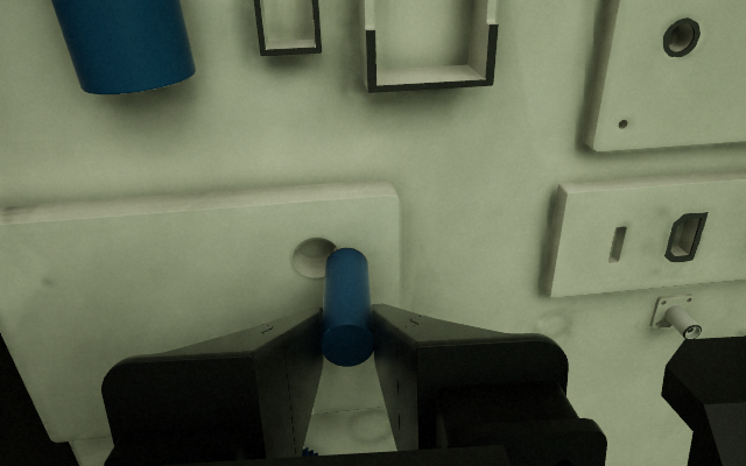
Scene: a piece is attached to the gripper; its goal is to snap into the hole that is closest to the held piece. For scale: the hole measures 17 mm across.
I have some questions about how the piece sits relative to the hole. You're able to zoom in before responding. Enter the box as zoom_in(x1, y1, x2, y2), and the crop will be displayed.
zoom_in(220, 180, 440, 400)
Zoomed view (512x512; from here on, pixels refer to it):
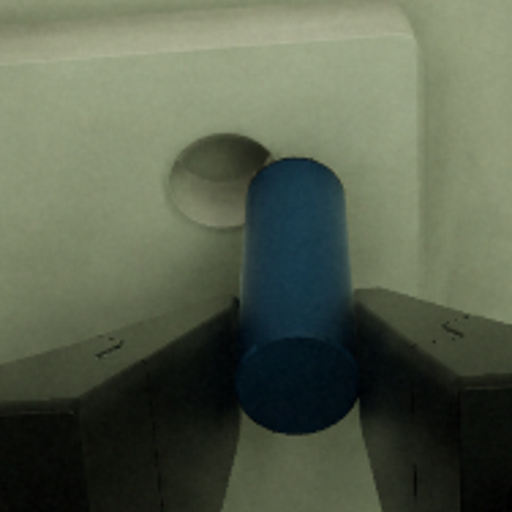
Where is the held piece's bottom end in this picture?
(295, 200)
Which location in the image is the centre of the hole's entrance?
(224, 181)
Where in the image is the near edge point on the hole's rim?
(219, 134)
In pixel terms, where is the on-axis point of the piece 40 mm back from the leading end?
(297, 343)
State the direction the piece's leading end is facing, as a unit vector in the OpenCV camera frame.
[-0.05, -0.42, 0.91]
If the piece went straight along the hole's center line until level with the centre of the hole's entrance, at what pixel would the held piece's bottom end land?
(295, 195)
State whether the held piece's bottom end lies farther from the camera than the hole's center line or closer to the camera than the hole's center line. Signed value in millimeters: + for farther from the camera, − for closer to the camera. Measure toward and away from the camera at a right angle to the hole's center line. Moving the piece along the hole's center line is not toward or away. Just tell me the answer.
4.0
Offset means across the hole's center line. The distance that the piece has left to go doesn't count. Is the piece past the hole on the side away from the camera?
Yes
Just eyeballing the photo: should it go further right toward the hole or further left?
It should go further left.
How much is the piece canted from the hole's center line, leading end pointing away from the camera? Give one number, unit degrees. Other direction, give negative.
5
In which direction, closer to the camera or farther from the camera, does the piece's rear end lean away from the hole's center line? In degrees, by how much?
Closer, 5°
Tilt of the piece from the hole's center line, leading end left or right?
Right
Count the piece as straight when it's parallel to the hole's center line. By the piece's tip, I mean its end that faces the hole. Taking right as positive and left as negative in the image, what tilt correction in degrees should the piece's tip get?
-4°
